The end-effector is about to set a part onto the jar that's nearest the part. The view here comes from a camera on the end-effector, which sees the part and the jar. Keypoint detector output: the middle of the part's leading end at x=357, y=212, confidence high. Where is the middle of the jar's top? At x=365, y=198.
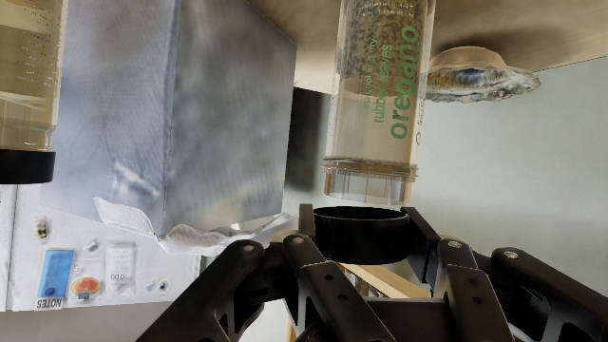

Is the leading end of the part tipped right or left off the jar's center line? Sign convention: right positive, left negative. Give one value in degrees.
-5

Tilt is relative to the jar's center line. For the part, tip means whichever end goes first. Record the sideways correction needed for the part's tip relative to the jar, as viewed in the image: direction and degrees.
Right, 5°

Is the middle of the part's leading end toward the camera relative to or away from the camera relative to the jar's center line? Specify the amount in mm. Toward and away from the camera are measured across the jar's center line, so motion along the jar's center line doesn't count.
Hard to tell from this view: probably between 8.0 mm toward and 16.0 mm away. I'd look again from closer, or from another side.
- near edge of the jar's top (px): x=365, y=202
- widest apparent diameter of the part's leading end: 100 px
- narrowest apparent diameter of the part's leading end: 14 px
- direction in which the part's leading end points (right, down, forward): [0.01, -1.00, -0.01]
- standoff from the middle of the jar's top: 7.0 mm
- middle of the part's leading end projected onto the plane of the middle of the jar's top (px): x=359, y=198
